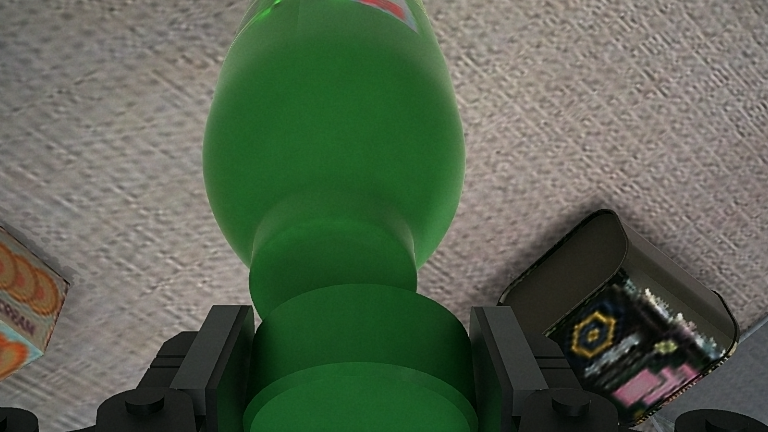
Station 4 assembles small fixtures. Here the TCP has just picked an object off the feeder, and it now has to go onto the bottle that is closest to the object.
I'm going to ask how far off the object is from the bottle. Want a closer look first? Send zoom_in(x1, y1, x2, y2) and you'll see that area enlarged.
zoom_in(110, 32, 510, 432)
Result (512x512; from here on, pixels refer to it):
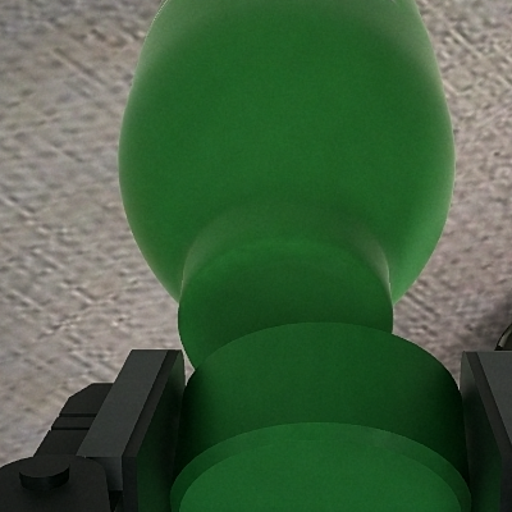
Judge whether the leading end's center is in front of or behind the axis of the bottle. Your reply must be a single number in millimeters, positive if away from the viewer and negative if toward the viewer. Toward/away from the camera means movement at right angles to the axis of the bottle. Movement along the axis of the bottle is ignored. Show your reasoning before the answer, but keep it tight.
Leading end at (322, 415), bottle at (285, 333)
Gap along the axis ≈ 18.5 mm
Pushed straight on, it lands at (320, 334)
Its miss has a component of 0.6 px away from the viewer
Scale that way ≈ 5.03 px/mm
Offset = 0.6 / 5.03 = 0.1 mm
=> 0.1
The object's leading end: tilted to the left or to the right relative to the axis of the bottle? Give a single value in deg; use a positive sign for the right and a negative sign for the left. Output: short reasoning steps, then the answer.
Leading end at (322, 415)
10 mm back along its center line: (321, 474)
If it were straight, that would be at (323, 466)
The difference has a component of 2.2 px to the left
At about 7.38 px/mm, that's 2.2 / 7.38 = 0.3 mm
Its rear end leans asin(0.3 / 10) = 2° that way, so its leading end points to the right
=> 2
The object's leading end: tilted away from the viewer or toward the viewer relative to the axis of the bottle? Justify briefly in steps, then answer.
If it were straight, the object would be seen about 43° from end-on
It's seen about 53° from end-on
Its rear end leans 53 - 43 = 10° away from the viewer, so its leading end points toward the viewer
=> Toward
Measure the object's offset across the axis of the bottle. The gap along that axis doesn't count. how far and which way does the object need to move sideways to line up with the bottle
5.4 mm left
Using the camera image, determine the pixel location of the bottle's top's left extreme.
(178, 334)
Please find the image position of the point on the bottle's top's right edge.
(392, 333)
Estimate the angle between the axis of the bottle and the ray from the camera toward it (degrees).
39
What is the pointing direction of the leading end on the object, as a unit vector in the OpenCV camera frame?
[0.00, -0.70, 0.72]
